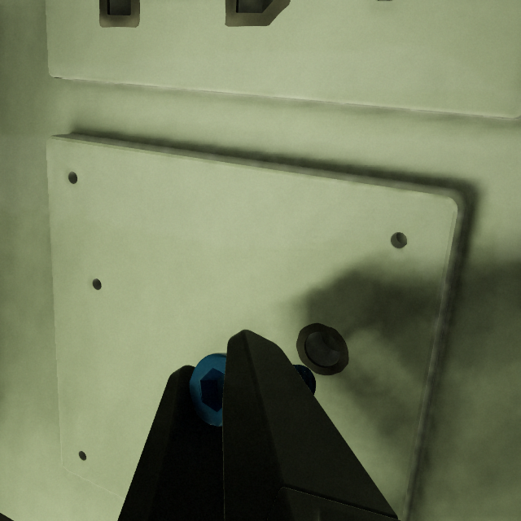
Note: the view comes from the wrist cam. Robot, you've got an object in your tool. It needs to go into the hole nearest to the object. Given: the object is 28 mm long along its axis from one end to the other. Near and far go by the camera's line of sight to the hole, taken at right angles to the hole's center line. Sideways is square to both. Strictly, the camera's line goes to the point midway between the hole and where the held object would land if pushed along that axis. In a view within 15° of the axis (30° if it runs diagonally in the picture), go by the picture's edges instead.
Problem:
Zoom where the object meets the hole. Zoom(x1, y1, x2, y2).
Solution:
zoom(250, 320, 370, 440)
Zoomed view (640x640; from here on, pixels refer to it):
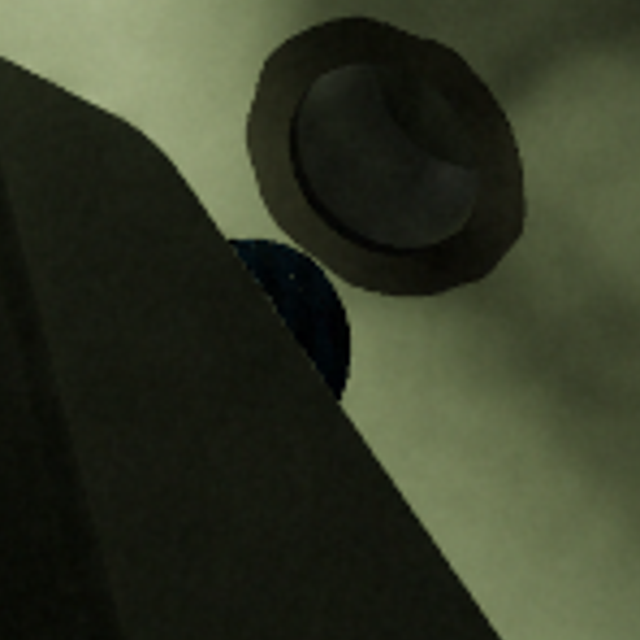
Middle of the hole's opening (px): (382, 160)
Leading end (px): (268, 341)
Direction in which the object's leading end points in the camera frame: [0.61, 0.14, 0.78]
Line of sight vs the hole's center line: 32°
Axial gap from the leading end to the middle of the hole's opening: 9.0 mm
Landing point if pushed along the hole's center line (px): (353, 253)

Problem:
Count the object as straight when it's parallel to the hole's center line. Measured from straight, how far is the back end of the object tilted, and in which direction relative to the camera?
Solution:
10°, toward the camera

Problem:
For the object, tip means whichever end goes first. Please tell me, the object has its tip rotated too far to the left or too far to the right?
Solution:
Too far to the right.

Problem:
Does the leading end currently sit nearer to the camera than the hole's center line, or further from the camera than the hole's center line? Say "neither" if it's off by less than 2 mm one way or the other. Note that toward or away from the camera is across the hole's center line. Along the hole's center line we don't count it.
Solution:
Further

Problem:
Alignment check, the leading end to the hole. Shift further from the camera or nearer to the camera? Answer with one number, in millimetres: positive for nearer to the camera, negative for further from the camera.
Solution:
4.4
